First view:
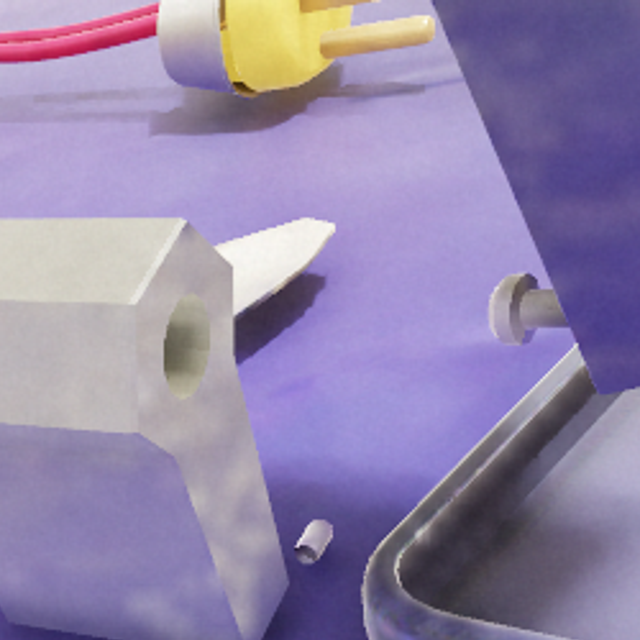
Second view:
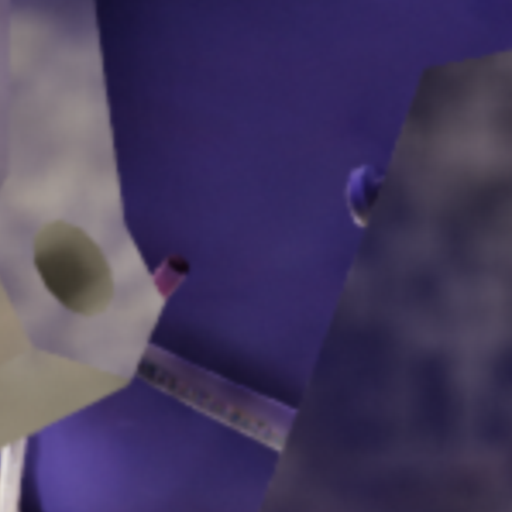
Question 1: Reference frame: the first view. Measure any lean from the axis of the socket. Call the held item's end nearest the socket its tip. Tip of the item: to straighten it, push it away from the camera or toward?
Toward

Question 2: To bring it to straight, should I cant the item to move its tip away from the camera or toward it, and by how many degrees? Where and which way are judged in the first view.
Tip toward the camera, 9.4°

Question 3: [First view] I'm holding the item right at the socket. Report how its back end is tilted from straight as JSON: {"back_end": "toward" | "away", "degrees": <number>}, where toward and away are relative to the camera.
{"back_end": "toward", "degrees": 9.4}

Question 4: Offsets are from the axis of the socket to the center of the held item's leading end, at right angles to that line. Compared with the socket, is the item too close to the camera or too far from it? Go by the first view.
Too close

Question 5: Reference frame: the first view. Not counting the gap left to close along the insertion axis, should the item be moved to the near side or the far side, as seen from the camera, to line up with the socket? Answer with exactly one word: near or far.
far

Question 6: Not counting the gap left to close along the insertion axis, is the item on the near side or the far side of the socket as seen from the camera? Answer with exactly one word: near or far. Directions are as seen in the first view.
near

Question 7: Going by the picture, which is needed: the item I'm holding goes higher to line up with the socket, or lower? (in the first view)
lower

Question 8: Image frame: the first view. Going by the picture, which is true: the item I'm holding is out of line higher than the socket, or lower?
higher

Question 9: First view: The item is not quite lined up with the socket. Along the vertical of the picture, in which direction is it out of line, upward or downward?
Upward
